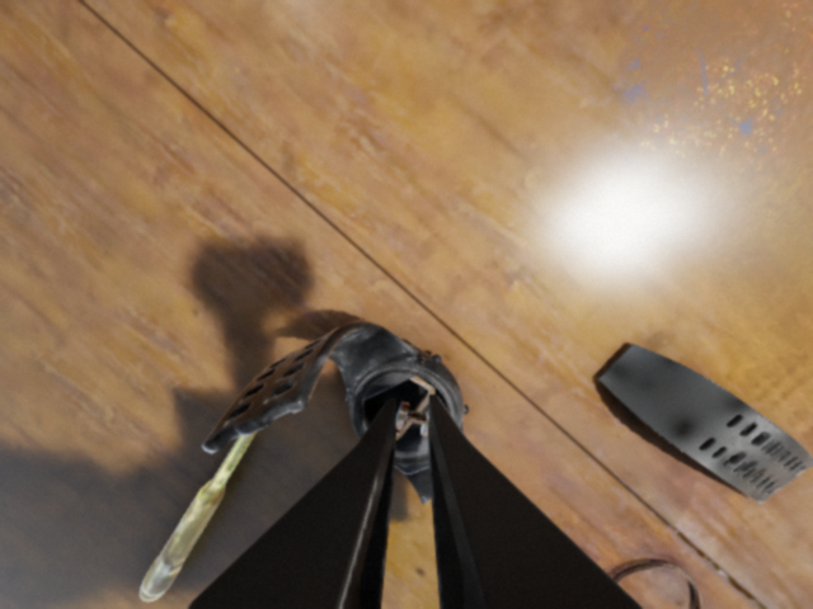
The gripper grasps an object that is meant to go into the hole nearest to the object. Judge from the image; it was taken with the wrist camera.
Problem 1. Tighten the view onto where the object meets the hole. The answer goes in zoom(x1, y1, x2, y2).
zoom(260, 320, 470, 530)
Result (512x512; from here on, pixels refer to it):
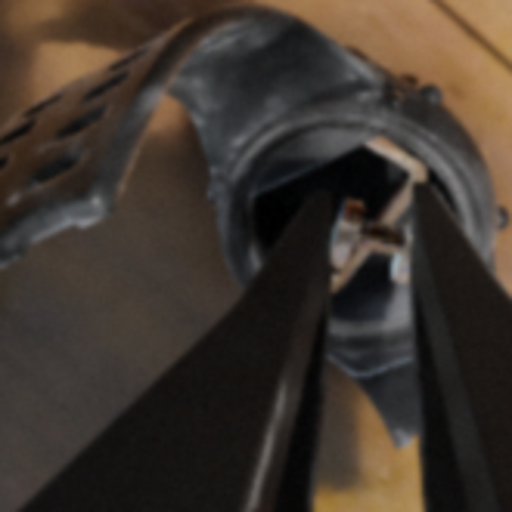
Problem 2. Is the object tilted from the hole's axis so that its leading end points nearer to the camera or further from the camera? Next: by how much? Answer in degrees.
nearer, 21°
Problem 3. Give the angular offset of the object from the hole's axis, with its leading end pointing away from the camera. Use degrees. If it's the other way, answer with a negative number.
-21
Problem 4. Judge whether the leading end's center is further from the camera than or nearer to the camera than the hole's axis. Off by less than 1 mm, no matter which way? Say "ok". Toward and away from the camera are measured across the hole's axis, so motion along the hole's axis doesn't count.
nearer
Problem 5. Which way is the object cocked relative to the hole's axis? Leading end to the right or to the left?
left
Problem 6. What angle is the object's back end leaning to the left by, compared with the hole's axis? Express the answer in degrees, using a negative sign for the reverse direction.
-8
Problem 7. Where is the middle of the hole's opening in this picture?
[349, 233]
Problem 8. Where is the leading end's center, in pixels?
[377, 232]
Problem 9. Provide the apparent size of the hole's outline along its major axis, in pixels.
220 px
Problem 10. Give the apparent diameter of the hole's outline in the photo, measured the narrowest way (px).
195 px
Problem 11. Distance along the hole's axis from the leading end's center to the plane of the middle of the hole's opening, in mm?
3.5 mm
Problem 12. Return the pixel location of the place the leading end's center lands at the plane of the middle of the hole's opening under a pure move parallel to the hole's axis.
[379, 220]
